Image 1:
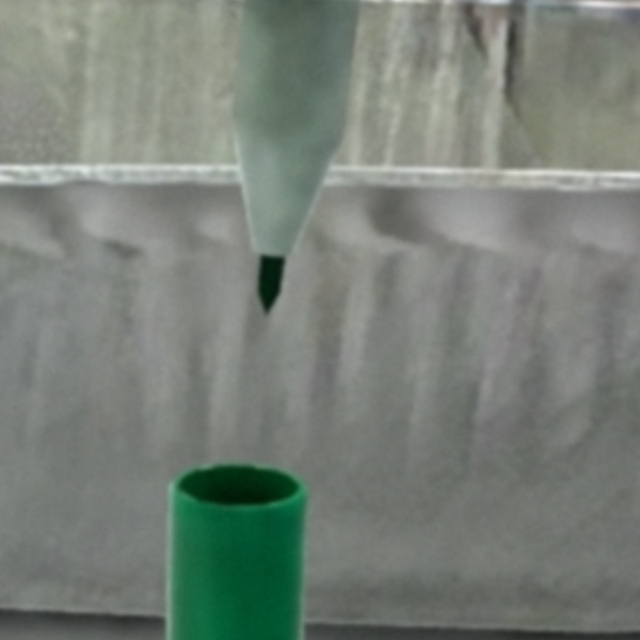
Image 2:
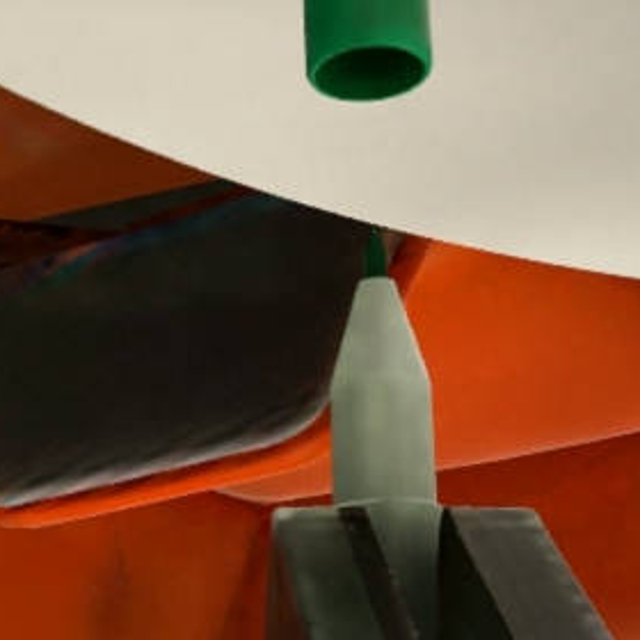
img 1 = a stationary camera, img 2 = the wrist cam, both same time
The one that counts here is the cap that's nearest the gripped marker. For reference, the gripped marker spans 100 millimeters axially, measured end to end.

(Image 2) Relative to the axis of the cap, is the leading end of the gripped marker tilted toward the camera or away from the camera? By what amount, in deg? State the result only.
toward, 5°
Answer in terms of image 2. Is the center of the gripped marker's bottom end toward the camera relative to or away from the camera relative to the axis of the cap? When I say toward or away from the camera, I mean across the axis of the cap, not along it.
away
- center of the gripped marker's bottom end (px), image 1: (266, 317)
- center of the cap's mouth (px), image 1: (239, 485)
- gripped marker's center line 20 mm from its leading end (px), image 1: (296, 52)
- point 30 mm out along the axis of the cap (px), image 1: (249, 99)
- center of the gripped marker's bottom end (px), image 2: (373, 225)
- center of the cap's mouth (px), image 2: (369, 73)
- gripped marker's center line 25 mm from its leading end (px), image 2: (385, 513)
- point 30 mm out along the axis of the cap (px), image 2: (385, 403)
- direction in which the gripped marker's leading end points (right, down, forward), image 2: [0.00, -0.98, 0.18]
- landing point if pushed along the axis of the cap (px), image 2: (367, 84)
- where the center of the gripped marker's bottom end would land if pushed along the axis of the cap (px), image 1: (261, 482)
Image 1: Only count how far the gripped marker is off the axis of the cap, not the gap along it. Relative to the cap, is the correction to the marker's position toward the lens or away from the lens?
Toward the lens
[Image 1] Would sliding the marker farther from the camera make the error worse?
Yes
